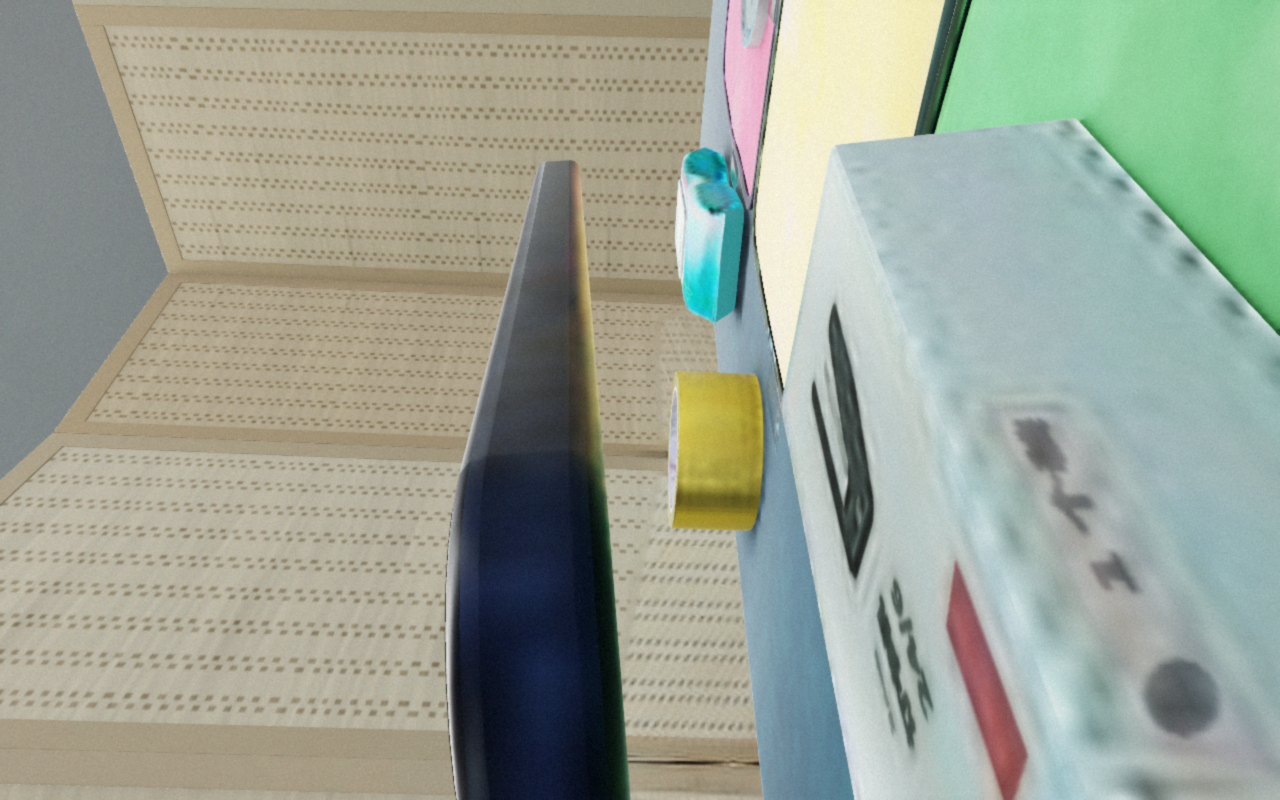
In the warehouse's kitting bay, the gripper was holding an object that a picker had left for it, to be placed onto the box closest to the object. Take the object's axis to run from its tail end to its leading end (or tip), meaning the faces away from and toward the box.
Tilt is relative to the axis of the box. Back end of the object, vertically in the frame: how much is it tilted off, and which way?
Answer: 7°, down
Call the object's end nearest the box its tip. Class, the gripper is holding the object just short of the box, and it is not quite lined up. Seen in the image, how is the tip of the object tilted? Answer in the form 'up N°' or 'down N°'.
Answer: up 7°
